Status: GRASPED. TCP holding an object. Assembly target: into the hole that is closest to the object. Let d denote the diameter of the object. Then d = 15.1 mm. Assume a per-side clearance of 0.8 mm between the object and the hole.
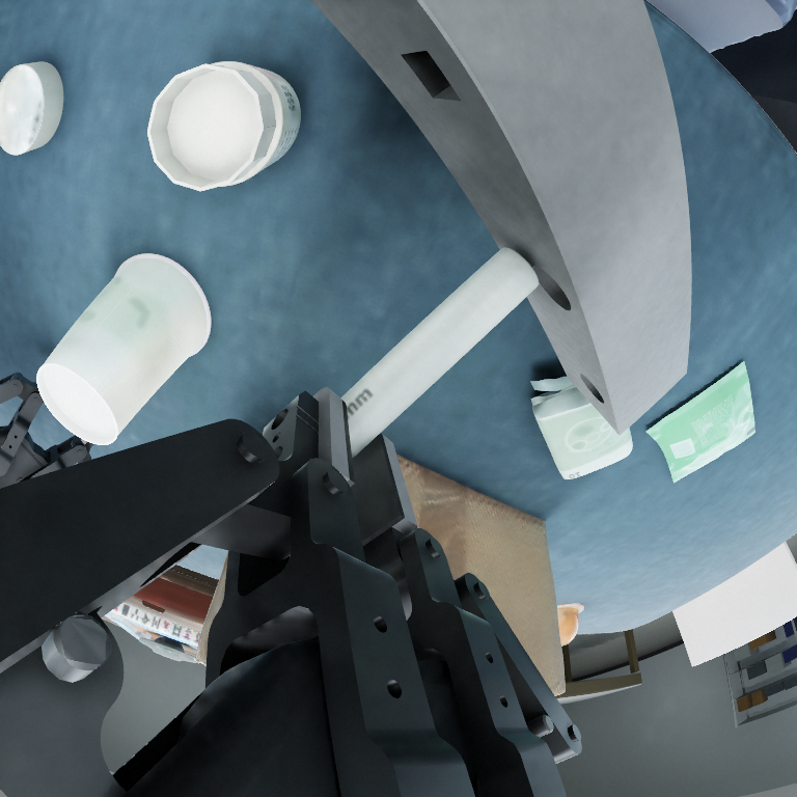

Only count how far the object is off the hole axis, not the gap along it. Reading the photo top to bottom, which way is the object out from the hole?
Toward the top
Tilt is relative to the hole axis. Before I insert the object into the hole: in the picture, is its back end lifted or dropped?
Dropped
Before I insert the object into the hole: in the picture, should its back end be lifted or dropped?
Lifted
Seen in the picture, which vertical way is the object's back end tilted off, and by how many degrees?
Down, 2°
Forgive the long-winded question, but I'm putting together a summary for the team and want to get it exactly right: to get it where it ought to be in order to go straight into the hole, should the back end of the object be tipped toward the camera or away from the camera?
Away
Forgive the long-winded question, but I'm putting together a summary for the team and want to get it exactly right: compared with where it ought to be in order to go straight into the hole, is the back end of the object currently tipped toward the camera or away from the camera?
Toward
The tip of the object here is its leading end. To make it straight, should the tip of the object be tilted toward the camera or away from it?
The tip should be tilted 7° toward the camera.
